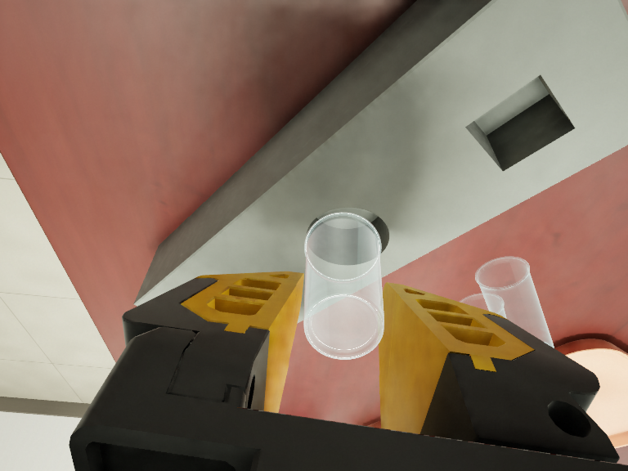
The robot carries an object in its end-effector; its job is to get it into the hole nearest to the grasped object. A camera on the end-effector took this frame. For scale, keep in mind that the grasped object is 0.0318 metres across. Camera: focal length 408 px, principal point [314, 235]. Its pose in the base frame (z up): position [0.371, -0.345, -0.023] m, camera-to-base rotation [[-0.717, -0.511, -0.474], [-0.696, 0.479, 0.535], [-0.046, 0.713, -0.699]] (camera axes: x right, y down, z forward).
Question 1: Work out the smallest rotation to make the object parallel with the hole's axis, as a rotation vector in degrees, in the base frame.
[-15, -16, 0]
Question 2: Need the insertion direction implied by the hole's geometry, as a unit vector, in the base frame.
[0.00, 0.00, -1.00]
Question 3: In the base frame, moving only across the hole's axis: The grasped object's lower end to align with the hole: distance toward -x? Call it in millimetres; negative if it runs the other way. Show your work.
Move to the right ≈ 2.1 mm, along [-0.67, -0.74, 0.00]
Move further from the camera ≈ 1.5 mm, along [-0.74, 0.67, 0.00]
x: 2.1 × -0.67 + 1.5 × -0.74 = -2.5 mm
=> 2.5
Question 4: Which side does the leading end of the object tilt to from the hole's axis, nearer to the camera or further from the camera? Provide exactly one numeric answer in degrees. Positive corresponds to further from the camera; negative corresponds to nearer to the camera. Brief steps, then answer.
If it were straight, the object would be seen about 47° from end-on
It's seen about 25° from end-on
Its rear end leans 47 - 25 = 22° nearer to the camera, so its leading end points further from the camera
=> 22
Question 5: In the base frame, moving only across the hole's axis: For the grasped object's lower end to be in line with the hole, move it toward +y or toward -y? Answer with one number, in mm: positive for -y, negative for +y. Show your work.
Move to the right ≈ 2.1 mm, along [-0.67, -0.74, 0.00]
Move further from the camera ≈ 1.5 mm, along [-0.74, 0.67, 0.00]
y: 2.1 × -0.74 + 1.5 × 0.67 = -0.5 mm
=> 0.5
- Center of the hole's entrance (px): [347, 238]
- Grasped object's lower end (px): [342, 247]
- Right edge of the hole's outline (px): [389, 238]
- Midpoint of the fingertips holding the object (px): [342, 296]
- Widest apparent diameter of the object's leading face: 77 px
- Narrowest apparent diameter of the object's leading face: 69 px
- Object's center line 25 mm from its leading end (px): [343, 277]
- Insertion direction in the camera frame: [0.05, -0.71, 0.70]
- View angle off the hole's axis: 46°
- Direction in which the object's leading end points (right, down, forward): [0.06, -0.39, 0.92]
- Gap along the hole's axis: 6.9 mm
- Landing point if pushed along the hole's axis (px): [342, 236]
